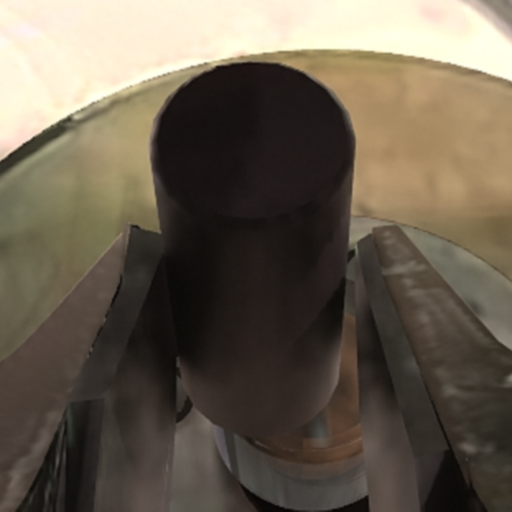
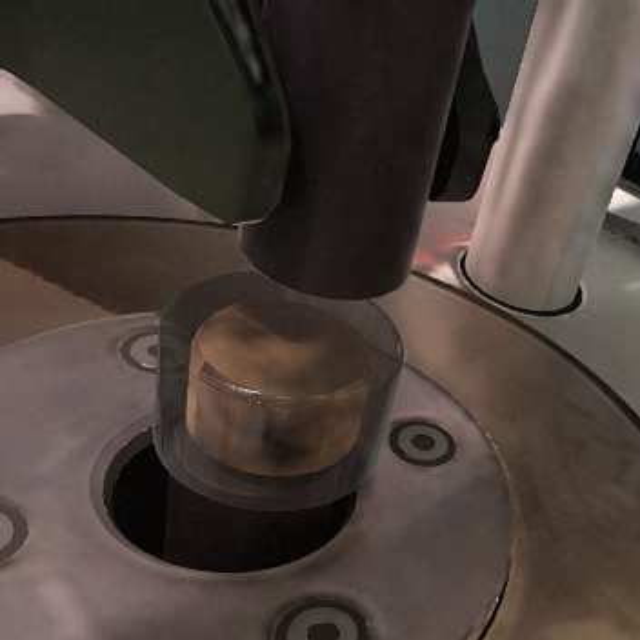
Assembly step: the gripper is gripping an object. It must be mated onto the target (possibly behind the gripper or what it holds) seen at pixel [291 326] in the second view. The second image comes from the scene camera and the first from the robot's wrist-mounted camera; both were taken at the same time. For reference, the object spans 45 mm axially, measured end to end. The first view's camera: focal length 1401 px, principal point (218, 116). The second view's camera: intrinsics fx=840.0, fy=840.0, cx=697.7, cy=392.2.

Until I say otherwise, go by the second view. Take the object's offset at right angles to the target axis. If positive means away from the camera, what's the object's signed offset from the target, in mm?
+6.4 mm
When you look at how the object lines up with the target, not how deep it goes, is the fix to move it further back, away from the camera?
No
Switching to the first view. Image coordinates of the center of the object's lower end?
(259, 364)
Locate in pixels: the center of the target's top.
(311, 359)
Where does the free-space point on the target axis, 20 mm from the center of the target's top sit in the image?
(314, 276)
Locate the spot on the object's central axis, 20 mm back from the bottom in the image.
(256, 277)
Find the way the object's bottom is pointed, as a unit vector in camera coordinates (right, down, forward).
[0.04, 0.58, 0.81]
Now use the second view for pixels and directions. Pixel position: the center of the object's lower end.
(327, 257)
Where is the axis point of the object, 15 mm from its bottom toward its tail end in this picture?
(348, 136)
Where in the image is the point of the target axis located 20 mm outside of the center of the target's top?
(316, 164)
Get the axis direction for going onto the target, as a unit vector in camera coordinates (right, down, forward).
[-0.38, 0.75, 0.54]
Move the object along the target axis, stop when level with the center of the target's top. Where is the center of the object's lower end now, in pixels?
(320, 298)
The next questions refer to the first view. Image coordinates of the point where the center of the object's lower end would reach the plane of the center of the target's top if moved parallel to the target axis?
(260, 386)
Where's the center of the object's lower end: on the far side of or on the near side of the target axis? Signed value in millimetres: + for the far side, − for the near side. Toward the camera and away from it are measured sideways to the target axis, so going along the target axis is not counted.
-3.5
